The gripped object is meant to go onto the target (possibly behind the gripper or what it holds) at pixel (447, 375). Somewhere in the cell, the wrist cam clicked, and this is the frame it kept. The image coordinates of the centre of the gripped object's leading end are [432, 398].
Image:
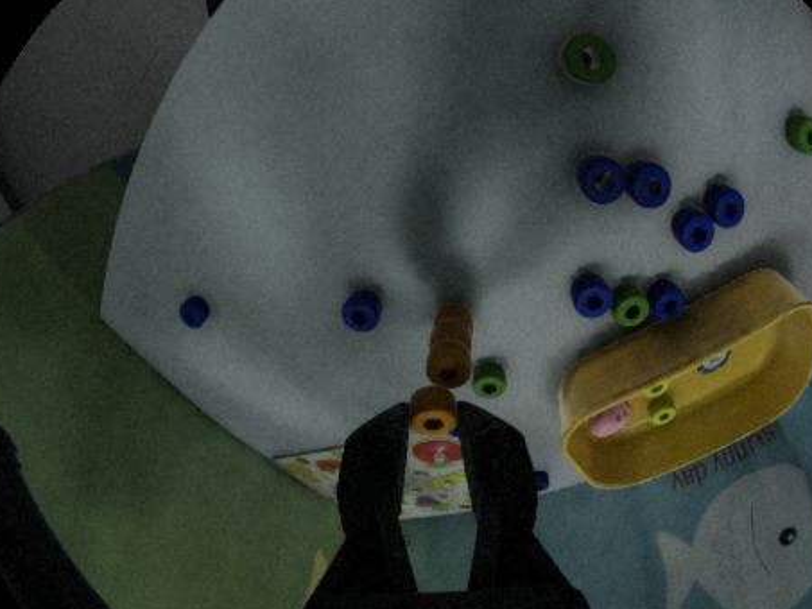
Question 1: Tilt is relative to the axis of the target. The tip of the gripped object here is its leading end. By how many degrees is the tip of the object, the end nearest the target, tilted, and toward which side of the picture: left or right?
7° to the left
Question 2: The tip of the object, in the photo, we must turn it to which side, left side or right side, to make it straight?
right
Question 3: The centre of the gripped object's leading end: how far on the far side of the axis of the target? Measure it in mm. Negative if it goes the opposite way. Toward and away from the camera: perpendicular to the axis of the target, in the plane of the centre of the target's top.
9
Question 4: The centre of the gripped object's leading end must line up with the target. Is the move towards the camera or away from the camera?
towards
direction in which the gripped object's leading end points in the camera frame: [-0.03, -0.63, 0.77]
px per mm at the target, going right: 1.7
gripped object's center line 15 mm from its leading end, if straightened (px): [430, 418]
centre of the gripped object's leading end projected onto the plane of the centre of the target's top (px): [434, 384]
